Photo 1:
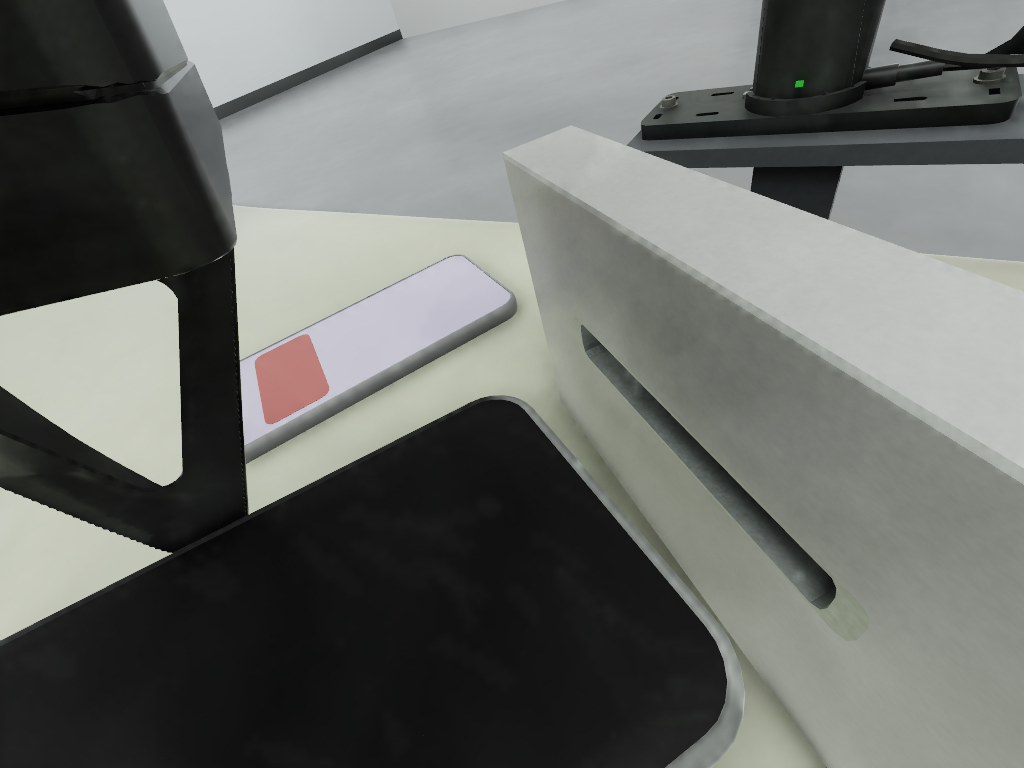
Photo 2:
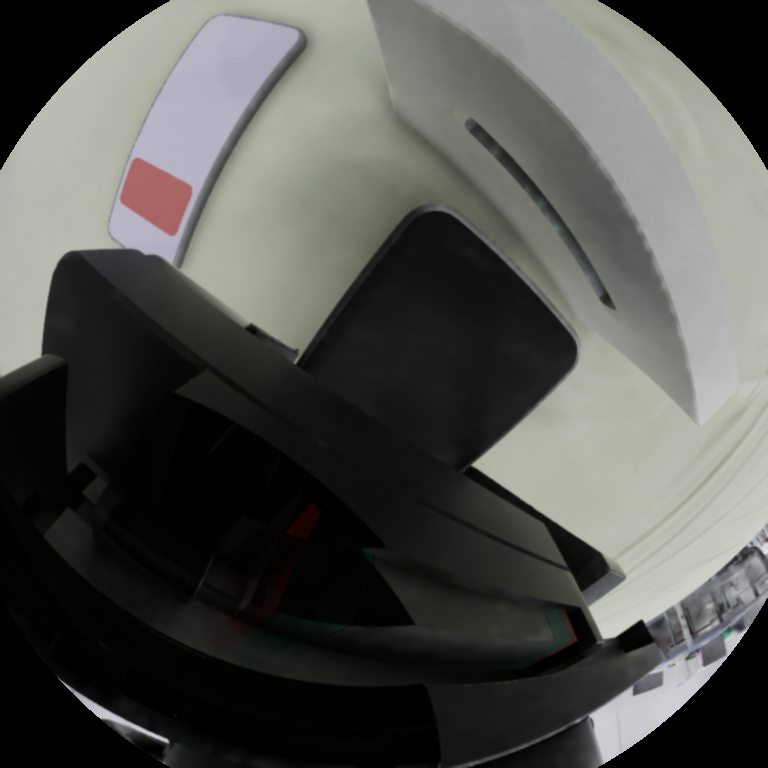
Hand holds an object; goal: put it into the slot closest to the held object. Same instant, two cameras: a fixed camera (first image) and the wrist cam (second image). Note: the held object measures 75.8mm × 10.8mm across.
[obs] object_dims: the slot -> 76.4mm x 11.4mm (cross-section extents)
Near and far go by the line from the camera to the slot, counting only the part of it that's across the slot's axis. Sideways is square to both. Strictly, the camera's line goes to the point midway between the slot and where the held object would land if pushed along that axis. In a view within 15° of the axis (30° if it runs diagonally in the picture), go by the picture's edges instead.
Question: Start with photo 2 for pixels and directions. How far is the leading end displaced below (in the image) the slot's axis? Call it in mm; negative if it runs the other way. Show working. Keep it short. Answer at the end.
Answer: Leading end at (523,272), slot at (552,216)
Gap along the axis ≈ 19.6 mm
Pushed straight in, it lands at (566,235)
Its miss has a component of 23.4 px down in the image
Scale that way ≈ 3.27 px/mm
Offset = 23.4 / 3.27 = 7.2 mm
Answer: 7.2
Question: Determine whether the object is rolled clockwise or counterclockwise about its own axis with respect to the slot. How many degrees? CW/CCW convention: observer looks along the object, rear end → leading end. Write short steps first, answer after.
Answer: Across its leading end, its midline runs from (445,201) to (578,336)
Matched to the slot, that would run from (445,201) to (578,336)
So it's rolled about 0°
Answer: 0°
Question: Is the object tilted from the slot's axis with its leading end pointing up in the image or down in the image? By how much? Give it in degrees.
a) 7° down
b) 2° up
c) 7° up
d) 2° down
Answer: c
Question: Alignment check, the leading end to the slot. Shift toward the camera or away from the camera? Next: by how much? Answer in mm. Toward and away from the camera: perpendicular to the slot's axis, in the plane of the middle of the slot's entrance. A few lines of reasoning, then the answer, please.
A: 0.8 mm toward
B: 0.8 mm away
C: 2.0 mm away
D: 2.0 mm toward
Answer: Photo 2: leading end at (523,272), slot at (552,216)
Photo 1: leading end at (606,500), slot at (670,431)
Let g be the gap along the axis, d the offset away from photo 2's camera, and s the offset downward in photo 2
s ≈ 7.2 mm
In photo 2 it looks 19.0 mm out along the axis: 0.94 g + 0.34 d - 0.01 s = 19.0
In photo 1 it looks 6.2 mm across the axis (down is positive): 0.76 d + 0.65 s = 6.2
Solving: g = 19.6 mm, d = 2.0 mm
Answer: D
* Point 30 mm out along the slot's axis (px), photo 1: (542,495)
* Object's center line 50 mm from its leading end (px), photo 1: (361,652)
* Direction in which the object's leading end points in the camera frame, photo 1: [0.87, -0.44, 0.24]
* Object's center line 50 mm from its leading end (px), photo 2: (420,384)
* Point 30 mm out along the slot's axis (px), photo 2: (483,275)
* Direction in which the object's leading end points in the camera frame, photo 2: [0.61, -0.69, -0.40]
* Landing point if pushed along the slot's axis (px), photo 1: (693,455)
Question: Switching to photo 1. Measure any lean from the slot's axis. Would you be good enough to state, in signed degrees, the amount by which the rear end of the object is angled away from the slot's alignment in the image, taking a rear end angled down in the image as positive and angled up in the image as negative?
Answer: +4°
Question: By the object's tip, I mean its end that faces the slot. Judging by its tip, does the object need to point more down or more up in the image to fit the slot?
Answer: down
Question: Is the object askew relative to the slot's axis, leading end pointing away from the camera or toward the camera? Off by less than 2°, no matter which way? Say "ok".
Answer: Away
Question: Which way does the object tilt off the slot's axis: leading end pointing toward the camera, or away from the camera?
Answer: Away
